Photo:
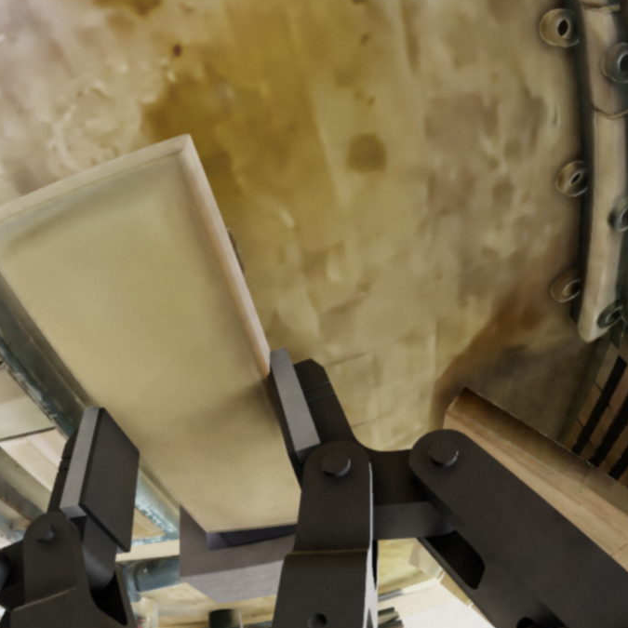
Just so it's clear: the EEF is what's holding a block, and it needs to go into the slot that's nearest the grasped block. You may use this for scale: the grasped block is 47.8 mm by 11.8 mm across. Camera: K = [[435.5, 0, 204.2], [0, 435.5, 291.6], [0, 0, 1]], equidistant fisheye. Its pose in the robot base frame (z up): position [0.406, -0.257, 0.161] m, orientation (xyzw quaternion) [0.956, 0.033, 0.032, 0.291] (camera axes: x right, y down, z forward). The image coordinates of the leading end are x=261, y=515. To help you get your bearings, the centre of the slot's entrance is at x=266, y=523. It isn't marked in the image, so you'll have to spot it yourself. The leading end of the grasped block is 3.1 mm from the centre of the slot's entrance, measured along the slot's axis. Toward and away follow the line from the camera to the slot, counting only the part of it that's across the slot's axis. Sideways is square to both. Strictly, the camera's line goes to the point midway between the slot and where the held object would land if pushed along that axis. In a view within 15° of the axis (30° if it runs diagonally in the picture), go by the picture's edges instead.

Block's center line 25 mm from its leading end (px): x=245, y=489
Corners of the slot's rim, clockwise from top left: x=205, y=518, x=324, y=491, x=332, y=524, x=206, y=551
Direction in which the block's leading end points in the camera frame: [0.33, 0.77, 0.54]
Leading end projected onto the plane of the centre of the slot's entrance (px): x=263, y=518

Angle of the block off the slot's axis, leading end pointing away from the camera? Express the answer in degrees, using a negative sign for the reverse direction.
1

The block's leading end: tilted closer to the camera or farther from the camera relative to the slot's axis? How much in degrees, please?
1° farther

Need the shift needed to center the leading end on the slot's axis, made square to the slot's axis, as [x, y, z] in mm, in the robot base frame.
[0.6, 0.3, 2.5]

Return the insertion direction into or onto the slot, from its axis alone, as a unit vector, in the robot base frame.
[0.42, -0.91, 0.00]

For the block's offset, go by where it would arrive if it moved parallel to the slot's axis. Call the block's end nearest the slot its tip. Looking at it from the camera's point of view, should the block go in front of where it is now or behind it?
front

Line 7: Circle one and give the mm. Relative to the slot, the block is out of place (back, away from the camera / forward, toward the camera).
Back, away from the camera, 2.5 mm

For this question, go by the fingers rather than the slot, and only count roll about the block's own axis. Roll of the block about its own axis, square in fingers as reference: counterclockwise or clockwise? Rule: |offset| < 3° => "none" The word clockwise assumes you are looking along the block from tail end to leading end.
Clockwise

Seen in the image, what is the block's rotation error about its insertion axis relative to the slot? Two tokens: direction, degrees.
clockwise 6

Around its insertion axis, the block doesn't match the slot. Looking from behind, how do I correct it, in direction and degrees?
Counter-clockwise by 6°

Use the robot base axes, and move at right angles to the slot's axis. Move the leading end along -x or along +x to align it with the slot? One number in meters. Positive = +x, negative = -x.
0.0006

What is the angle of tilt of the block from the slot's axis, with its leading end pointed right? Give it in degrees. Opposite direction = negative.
-1

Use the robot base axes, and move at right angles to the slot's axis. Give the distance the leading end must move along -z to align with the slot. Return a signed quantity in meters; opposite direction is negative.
-0.0025
